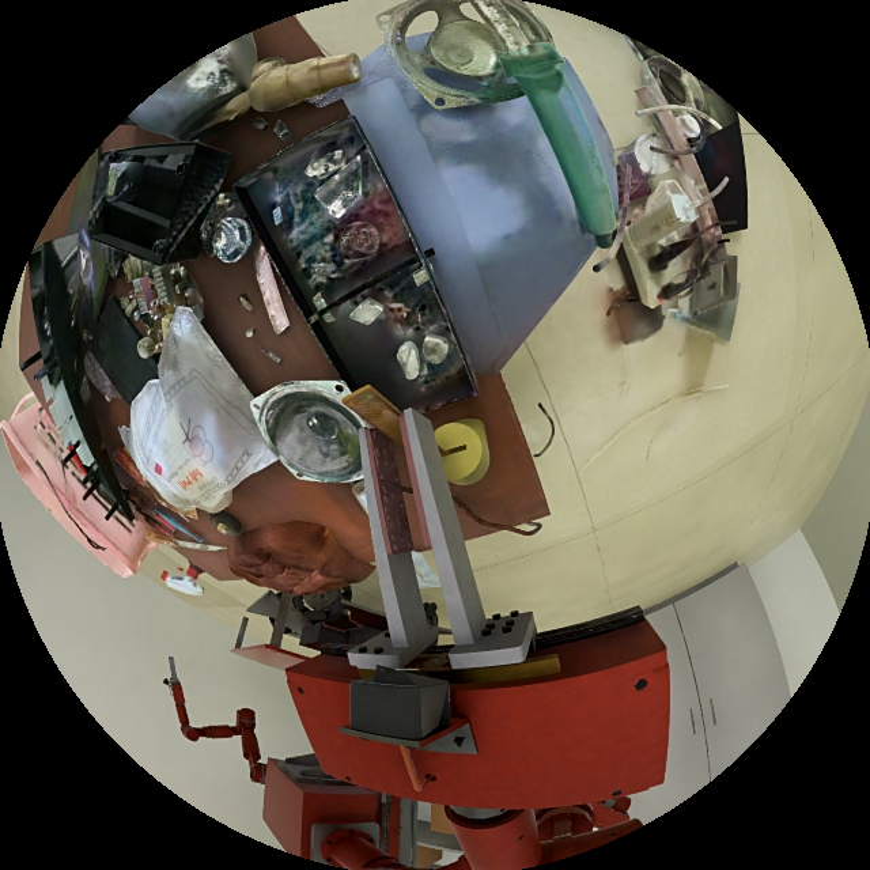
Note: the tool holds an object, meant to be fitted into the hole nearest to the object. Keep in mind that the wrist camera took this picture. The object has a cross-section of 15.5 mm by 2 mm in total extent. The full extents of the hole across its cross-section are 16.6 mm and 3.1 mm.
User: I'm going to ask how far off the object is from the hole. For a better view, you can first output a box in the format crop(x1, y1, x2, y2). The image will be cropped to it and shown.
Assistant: crop(350, 380, 490, 520)
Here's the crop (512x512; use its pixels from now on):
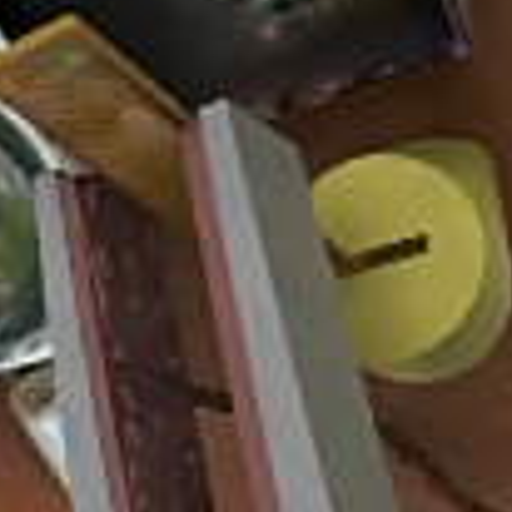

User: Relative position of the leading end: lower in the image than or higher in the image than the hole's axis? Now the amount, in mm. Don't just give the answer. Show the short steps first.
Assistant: Leading end at [315, 285], hole at [378, 257]
Gap along the axis ≈ 3.5 mm
Pushed straight in, it lands at [322, 289]
Its miss has a component of 28.3 px down in the image
Scale that way ≈ 6.31 px/mm
Offset = 28.3 / 6.31 = 4.5 mm
Answer: lower, 4.5 mm

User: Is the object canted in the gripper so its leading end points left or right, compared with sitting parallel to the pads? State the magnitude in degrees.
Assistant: 0 degrees

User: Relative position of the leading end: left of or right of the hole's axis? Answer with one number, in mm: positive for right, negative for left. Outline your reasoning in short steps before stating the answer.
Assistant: Leading end at [315, 285], hole at [378, 257]
Gap along the axis ≈ 3.5 mm
Pushed straight in, it lands at [322, 289]
Its miss has a component of 56.0 px left
Scale that way ≈ 6.17 px/mm
Offset = 56.0 / 6.17 = 9.1 mm
Answer: -9.1

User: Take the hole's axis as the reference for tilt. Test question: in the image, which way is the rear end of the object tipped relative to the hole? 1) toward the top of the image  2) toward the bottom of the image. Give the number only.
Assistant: 1

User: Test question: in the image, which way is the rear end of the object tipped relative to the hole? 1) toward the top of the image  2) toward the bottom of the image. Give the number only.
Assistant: 1

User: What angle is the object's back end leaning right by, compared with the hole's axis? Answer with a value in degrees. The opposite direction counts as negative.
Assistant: -7

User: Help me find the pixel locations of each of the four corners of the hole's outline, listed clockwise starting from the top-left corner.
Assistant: [326, 263], [426, 232], [431, 251], [330, 281]

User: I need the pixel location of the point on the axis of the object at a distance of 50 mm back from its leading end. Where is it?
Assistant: [136, 144]

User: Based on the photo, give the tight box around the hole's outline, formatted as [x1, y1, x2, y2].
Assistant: [326, 232, 431, 281]

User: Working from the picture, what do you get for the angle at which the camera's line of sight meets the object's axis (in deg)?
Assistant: 32 degrees

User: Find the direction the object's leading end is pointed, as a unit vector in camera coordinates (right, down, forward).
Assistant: [0.42, 0.39, 0.82]

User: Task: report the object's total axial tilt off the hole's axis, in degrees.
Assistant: 12 degrees
